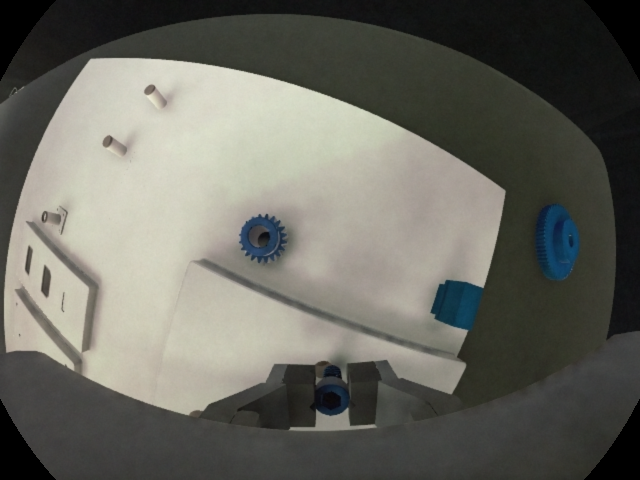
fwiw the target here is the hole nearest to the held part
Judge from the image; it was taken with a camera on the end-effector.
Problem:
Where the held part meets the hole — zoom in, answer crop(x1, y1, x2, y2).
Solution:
crop(270, 340, 370, 440)
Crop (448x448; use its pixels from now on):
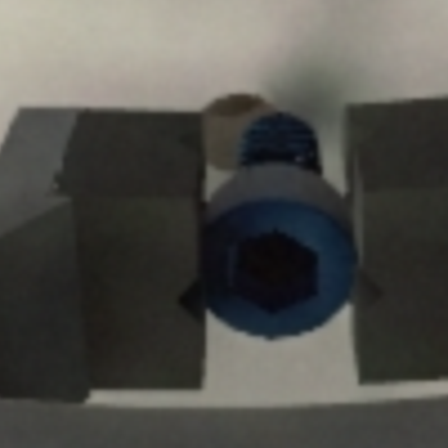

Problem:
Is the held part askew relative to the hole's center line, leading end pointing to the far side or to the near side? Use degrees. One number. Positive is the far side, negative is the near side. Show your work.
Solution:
If it were straight, the held part would be seen about 27° from end-on
It's seen about 21° from end-on
Its rear end leans 27 - 21 = 6° to the near side, so its leading end points to the far side
=> +6

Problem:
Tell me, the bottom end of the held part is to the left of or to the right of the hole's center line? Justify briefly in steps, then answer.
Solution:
Leading end at (279, 147), hole at (239, 133)
Gap along the axis ≈ 3.4 mm
Pushed straight in, it lands at (275, 133)
Its miss has a component of 35.5 px right
Scale that way ≈ 9.91 px/mm
Offset = 35.5 / 9.91 = 3.6 mm
=> right

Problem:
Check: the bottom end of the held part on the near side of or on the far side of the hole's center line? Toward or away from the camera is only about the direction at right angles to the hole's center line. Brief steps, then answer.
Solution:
Leading end at (279, 147), hole at (239, 133)
Gap along the axis ≈ 3.4 mm
Pushed straight in, it lands at (275, 133)
Its miss has a component of 7.0 px to the far side
Scale that way ≈ 8.51 px/mm
Offset = 7.0 / 8.51 = 0.8 mm
=> far side

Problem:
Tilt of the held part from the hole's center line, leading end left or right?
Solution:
right

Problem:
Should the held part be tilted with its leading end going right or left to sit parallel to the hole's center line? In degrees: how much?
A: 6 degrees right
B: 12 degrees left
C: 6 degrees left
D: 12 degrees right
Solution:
C
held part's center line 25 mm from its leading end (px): (276, 254)
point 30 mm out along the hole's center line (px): (271, 291)
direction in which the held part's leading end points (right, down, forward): [0.06, 0.18, 0.98]
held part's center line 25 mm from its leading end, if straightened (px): (316, 279)
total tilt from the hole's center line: 9 degrees
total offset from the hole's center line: 3.7 mm
